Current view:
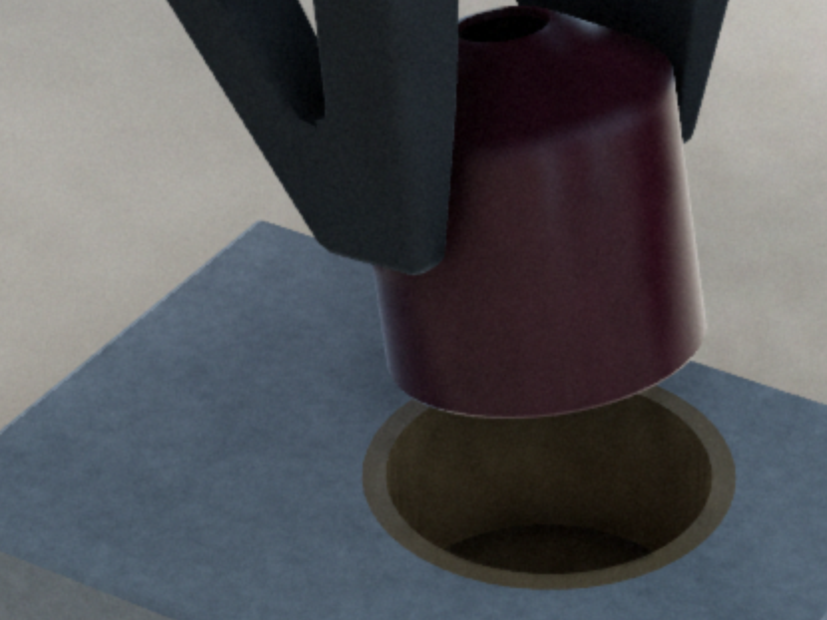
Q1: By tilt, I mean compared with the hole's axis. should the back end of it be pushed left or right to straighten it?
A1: right
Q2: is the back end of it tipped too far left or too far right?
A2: left
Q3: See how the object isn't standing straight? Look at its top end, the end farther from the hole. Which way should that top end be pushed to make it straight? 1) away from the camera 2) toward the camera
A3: 2
